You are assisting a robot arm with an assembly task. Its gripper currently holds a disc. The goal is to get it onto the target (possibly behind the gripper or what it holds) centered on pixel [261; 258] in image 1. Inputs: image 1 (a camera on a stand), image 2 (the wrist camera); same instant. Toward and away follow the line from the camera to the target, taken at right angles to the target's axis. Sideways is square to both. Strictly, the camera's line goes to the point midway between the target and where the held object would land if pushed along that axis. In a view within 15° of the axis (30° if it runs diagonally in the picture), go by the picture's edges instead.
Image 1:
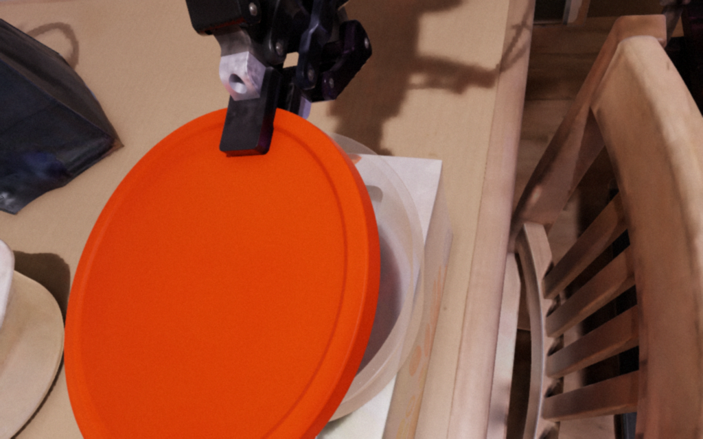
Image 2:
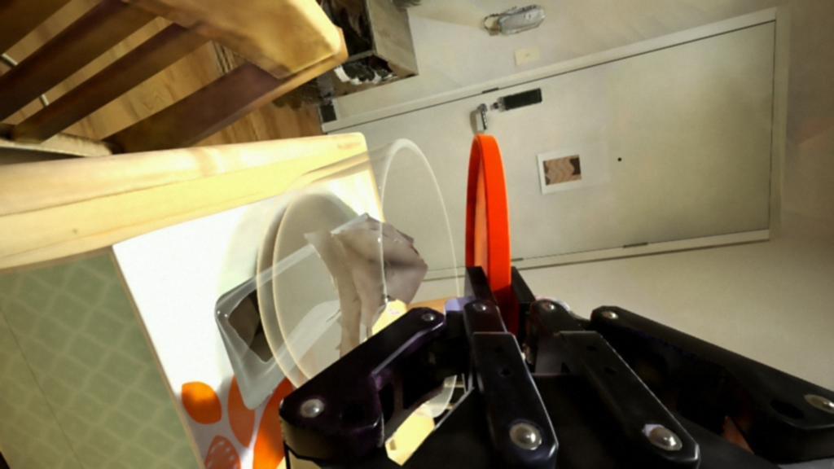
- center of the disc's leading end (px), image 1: (208, 282)
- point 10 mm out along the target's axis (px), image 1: (252, 249)
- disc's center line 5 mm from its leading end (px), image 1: (199, 279)
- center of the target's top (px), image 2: (431, 270)
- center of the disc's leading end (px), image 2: (472, 267)
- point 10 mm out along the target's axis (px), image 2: (448, 268)
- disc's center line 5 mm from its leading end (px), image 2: (480, 267)
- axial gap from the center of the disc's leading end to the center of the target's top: 20 mm
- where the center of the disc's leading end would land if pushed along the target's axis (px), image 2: (440, 271)
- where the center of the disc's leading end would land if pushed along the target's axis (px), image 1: (230, 296)

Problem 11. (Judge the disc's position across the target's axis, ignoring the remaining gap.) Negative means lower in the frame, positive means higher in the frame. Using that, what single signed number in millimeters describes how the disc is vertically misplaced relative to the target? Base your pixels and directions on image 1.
-22 mm

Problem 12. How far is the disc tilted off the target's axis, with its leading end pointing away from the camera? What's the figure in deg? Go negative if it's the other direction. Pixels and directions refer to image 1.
-6.5

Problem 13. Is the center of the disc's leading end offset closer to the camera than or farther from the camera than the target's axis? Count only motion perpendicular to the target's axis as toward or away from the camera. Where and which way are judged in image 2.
farther
